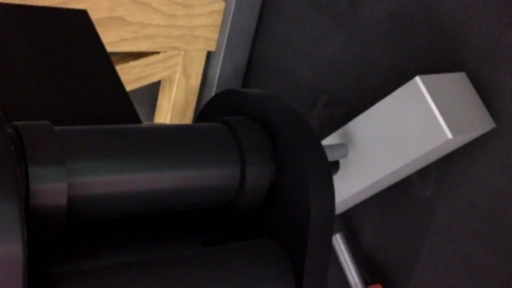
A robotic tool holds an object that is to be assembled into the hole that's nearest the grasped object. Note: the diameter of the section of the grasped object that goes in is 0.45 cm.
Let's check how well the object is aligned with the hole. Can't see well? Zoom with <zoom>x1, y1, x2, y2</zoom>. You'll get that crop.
<zoom>280, 100, 380, 200</zoom>
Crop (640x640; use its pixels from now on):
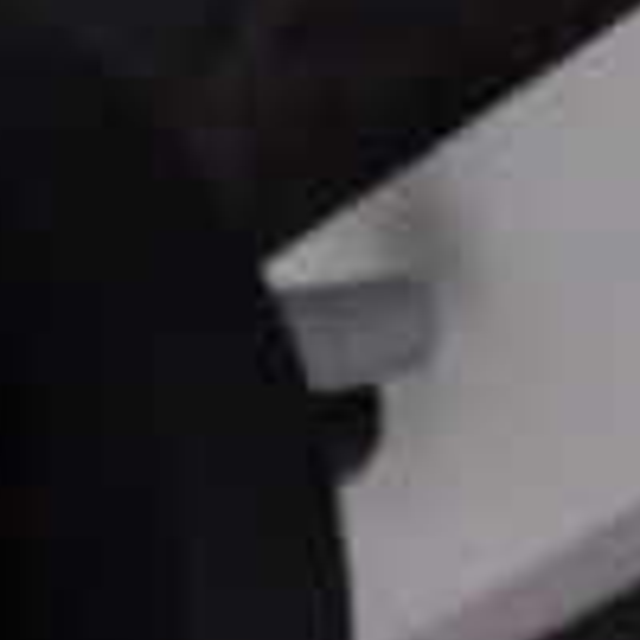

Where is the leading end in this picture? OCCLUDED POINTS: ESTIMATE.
(415, 323)

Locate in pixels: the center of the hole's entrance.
(318, 411)

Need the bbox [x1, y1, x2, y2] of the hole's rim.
[256, 335, 382, 486]

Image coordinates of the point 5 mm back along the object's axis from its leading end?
(336, 334)

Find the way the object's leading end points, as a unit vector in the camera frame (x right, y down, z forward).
[0.76, -0.09, 0.64]

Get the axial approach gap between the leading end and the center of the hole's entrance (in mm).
2.0

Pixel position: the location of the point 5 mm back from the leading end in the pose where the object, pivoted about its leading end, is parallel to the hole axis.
(349, 338)

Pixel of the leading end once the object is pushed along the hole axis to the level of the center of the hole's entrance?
(440, 317)

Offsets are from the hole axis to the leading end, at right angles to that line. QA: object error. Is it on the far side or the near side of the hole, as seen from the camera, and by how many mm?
Near side, 7.6 mm

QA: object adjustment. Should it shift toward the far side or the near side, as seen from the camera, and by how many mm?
Far side, 7.6 mm

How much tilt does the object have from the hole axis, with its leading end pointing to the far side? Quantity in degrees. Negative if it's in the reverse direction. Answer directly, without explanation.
-7

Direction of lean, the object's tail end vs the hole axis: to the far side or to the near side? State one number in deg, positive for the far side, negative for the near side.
7

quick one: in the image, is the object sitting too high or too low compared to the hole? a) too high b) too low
a
